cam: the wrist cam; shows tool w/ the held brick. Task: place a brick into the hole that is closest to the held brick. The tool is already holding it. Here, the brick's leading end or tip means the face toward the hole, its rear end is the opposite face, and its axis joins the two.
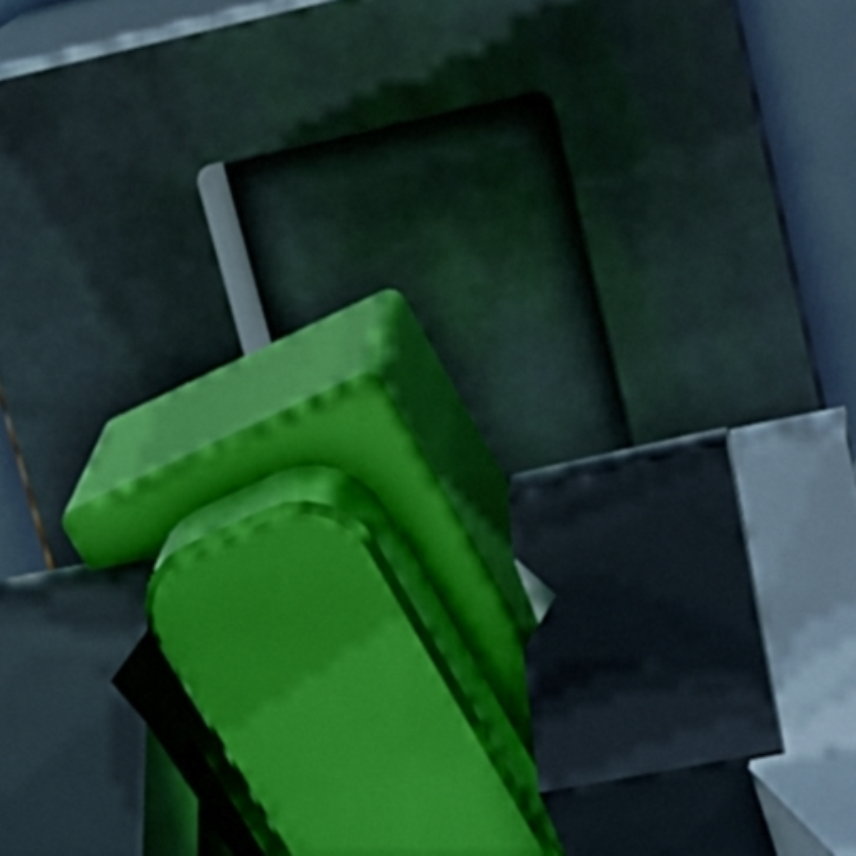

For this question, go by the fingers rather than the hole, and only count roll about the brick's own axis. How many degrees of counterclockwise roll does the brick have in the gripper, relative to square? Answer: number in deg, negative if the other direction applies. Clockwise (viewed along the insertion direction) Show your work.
Across its leading end, its midline runs from [260, 692] to [554, 564]
Square in the fingers, that would run from [246, 660] to [568, 598]
So it's rolled about 13° counterclockwise
Answer: +13

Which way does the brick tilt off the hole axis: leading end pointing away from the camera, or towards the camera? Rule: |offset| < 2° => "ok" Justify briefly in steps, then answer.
Leading end at [405, 630]
10 mm back along its center line: [385, 737]
If it were straight, that would be at [388, 718]
The difference has a component of 19.4 px away from the camera
At about 20.8 px/mm, that's 19.4 / 20.8 = 0.9 mm
Its rear end leans asin(0.9 / 10) = 5° that way, so its leading end points towards the camera
Answer: towards

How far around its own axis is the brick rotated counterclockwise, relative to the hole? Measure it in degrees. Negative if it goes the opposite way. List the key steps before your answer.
Across its leading end, its midline runs from [260, 692] to [554, 564]
Matched to the hole, that would run from [245, 659] to [569, 599]
So it's rolled about 14° counterclockwise
Answer: +14

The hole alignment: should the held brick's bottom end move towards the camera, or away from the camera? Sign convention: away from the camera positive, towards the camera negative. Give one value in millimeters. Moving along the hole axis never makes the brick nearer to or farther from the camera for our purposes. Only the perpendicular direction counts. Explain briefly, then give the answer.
Leading end at [405, 630], hole at [445, 427]
Gap along the axis ≈ 25.7 mm
Pushed straight in, it lands at [438, 457]
Its miss has a component of 30.9 px away from the camera
Scale that way ≈ 16.41 px/mm
Offset = 30.9 / 16.41 = 1.9 mm
Answer: -1.9

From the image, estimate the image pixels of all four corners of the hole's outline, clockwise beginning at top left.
[194, 168], [548, 86], [688, 677], [350, 743]

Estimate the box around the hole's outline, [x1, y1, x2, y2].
[194, 86, 688, 743]

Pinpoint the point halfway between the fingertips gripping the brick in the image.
[376, 560]

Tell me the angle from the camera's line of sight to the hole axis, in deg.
18°
